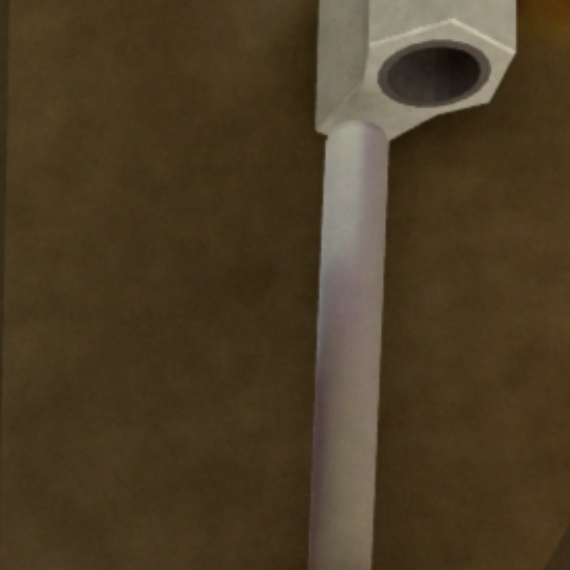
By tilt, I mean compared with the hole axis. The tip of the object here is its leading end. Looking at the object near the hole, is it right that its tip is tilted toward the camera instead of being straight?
No
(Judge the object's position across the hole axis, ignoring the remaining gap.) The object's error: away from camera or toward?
Away from the camera.
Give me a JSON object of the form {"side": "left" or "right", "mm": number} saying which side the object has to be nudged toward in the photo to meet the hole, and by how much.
{"side": "right", "mm": 13.8}
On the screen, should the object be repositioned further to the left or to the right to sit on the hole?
It should be repositioned further to the right.
